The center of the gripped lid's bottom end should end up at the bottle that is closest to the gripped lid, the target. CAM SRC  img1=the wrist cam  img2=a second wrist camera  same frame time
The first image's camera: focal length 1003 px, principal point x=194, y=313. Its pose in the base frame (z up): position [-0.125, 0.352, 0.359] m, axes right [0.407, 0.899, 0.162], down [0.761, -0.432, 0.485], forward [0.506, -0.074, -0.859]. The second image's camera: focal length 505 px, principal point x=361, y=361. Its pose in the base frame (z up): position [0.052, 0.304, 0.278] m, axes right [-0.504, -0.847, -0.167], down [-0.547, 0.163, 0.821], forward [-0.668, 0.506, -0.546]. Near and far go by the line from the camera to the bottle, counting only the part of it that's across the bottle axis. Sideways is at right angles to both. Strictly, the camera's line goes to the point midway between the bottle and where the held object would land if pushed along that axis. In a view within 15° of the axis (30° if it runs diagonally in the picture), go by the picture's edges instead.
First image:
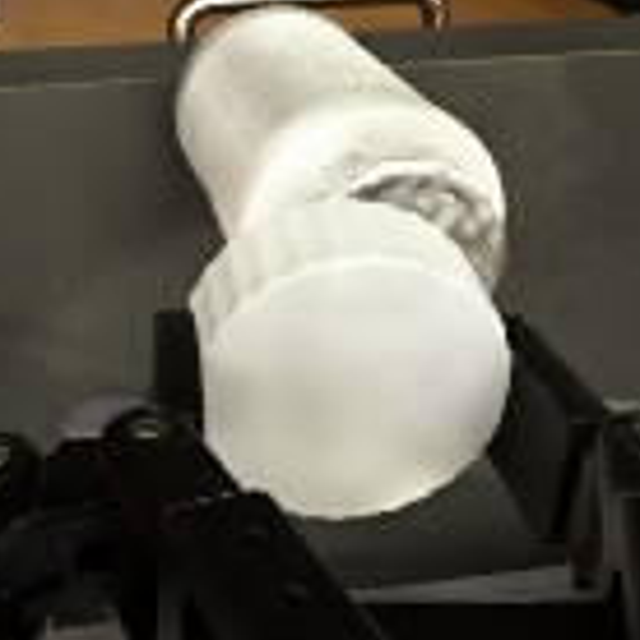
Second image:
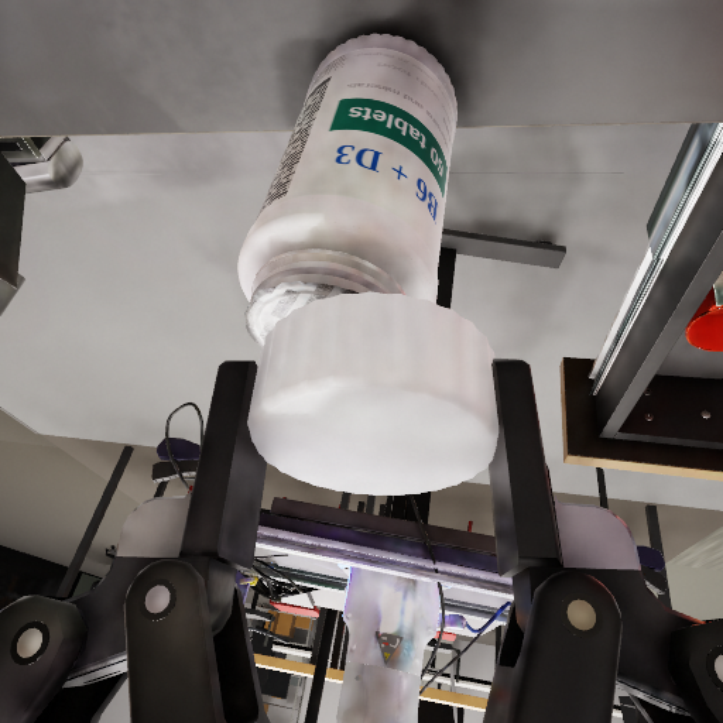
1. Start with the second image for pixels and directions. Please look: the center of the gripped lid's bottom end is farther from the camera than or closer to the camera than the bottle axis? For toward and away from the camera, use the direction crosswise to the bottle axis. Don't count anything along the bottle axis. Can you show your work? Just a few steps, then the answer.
The second image: leading end at x=376, y=371, bottle at x=324, y=339
The first image: leading end at x=331, y=335, bottle at x=398, y=269
Let g be the gap along the axis, d the offset away from the second image's camera, and s the offset to the right in the second image
s ≈ 13.7 mm
In the second image it looks 4.0 mm out along the axis: 0.82 g + 0.57 d - 0.04 s = 4.0
In the first image it looks 2.3 mm out along the axis: 0.56 g - 0.51 d - 0.65 s = 2.3
Solving: g = 11.8 mm, d = -9.0 mm
Final answer: closer
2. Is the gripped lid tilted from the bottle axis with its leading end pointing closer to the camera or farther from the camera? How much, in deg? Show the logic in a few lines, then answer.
If it were straight, the gripped lid would be seen about 58° from end-on
It's seen about 55° from end-on
Its rear end leans 58 - 55 = 3° closer to the camera, so its leading end points farther from the camera
Final answer: 3° farther
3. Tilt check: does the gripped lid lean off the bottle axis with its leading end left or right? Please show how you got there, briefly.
Leading end at x=376, y=371
10 mm back along its center line: x=374, y=410
If it were straight, that would be at x=369, y=410
The difference has a component of 4.6 px right
At about 4.73 px/mm, that's 4.6 / 4.73 = 1.0 mm
Its rear end leans asin(1.0 / 10) = 6° that way, so its leading end points left
Final answer: left
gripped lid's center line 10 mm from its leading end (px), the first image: x=342, y=367
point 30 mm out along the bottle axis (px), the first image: x=464, y=356
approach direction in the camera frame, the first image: [-0.16, -0.48, 0.86]
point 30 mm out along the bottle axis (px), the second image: x=295, y=449
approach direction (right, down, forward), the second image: [0.17, -0.82, 0.55]
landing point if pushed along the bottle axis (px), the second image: x=384, y=329
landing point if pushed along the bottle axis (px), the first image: x=313, y=302
